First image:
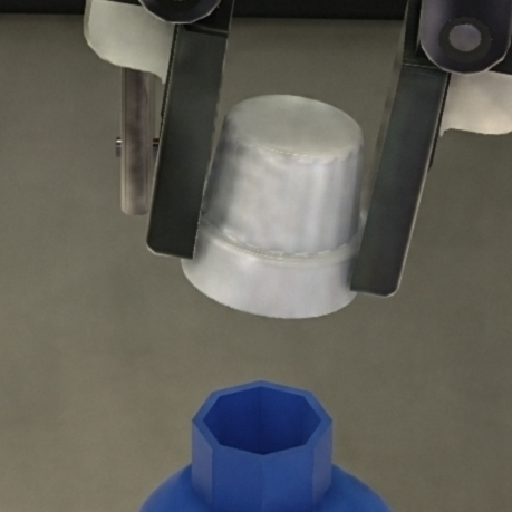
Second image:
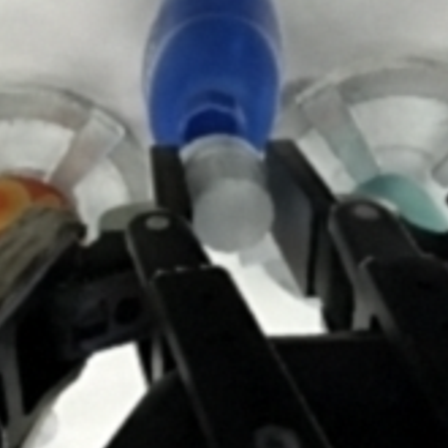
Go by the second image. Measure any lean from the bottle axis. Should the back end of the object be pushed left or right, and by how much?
Left, 9°
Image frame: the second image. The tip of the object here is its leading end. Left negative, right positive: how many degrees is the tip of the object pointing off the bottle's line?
-9°
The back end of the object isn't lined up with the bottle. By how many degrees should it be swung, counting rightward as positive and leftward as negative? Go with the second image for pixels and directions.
-9°
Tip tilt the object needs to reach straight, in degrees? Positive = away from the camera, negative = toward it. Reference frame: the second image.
-5°
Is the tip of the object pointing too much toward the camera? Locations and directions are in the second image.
No
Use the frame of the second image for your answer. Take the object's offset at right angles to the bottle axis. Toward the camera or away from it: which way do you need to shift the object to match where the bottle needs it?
Toward
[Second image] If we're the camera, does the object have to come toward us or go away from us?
toward us
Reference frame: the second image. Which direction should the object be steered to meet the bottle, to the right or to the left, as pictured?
It should be steered to the left.
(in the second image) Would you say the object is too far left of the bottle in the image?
No
